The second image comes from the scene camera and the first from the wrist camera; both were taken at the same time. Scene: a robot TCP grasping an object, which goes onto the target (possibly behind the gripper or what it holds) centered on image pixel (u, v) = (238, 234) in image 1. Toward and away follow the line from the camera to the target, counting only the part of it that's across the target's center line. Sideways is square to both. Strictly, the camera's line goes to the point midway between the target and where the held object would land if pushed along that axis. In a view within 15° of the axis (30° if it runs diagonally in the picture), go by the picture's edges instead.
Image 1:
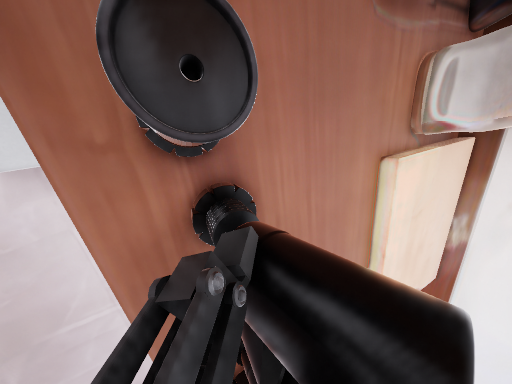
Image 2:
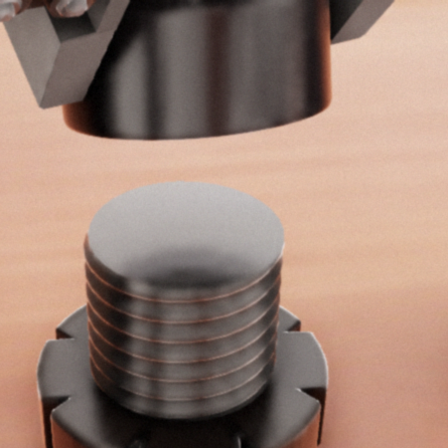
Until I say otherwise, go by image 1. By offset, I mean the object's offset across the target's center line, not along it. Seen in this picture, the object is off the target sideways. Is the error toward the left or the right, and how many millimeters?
Toward the left, 3 mm
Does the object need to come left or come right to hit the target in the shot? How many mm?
Right, 3 mm
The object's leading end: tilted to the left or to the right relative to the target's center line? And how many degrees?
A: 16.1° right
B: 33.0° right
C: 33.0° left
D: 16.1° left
D
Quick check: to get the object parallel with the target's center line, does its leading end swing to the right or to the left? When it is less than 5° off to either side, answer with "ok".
right
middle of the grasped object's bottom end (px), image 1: [248, 258]
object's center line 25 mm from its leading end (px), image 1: [281, 282]
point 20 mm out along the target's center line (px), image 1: [249, 250]
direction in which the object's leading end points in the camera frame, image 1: [-0.64, -0.12, 0.76]
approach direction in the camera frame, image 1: [-0.41, -0.24, 0.88]
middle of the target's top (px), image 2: [185, 231]
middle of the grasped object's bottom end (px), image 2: [197, 110]
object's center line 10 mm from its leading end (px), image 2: [192, 48]
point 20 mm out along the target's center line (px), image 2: [186, 129]
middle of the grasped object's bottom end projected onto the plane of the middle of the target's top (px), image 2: [195, 238]
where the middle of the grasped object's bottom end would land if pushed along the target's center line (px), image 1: [235, 237]
